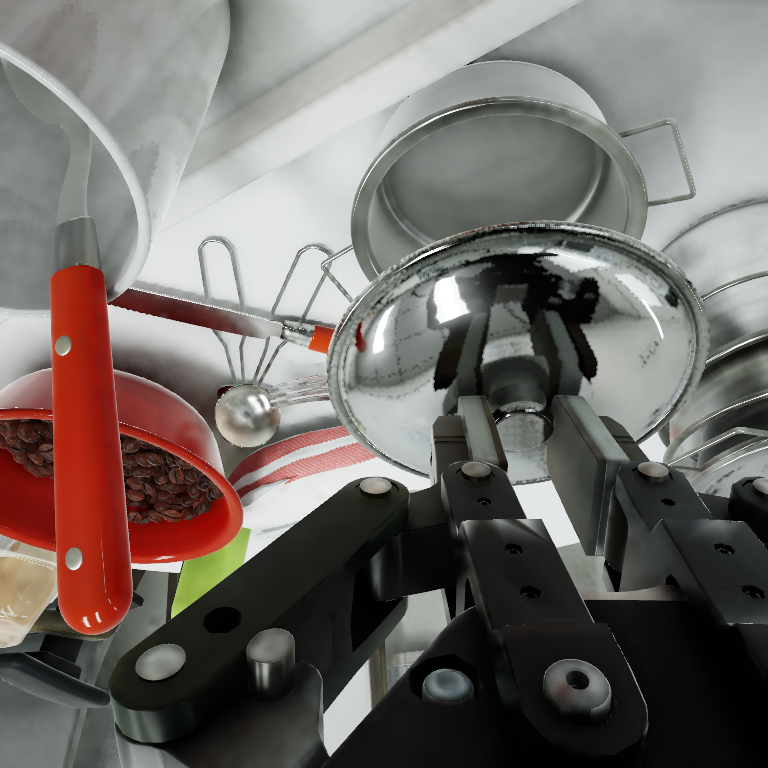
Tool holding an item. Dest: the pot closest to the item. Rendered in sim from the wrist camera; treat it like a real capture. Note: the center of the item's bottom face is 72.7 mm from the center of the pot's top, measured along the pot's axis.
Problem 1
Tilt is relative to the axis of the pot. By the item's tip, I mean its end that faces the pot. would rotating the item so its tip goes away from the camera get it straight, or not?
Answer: no
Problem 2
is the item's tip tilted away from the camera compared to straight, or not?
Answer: yes
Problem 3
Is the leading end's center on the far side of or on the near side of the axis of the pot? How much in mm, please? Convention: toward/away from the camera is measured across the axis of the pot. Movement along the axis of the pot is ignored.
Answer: Near side, 15.4 mm
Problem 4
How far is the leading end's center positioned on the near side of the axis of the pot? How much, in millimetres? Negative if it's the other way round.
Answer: 15.4
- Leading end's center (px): (511, 374)
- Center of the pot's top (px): (495, 236)
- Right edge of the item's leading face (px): (705, 350)
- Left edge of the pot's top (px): (353, 254)
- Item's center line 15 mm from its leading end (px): (518, 419)
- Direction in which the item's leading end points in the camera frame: [0.00, -0.74, 0.67]
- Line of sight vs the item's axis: 48°
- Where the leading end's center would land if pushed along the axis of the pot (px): (495, 198)
